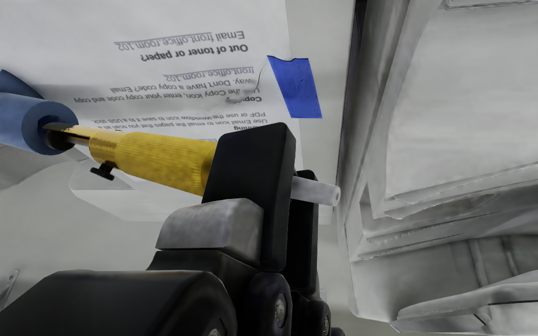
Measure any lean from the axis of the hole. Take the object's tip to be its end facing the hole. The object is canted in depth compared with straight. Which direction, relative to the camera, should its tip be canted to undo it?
Toward the camera
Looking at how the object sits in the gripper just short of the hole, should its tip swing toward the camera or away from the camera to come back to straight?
Its tip should swing 16° toward the camera.
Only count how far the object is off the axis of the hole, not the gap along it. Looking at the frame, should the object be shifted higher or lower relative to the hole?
Higher
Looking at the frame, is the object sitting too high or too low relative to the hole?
Too low
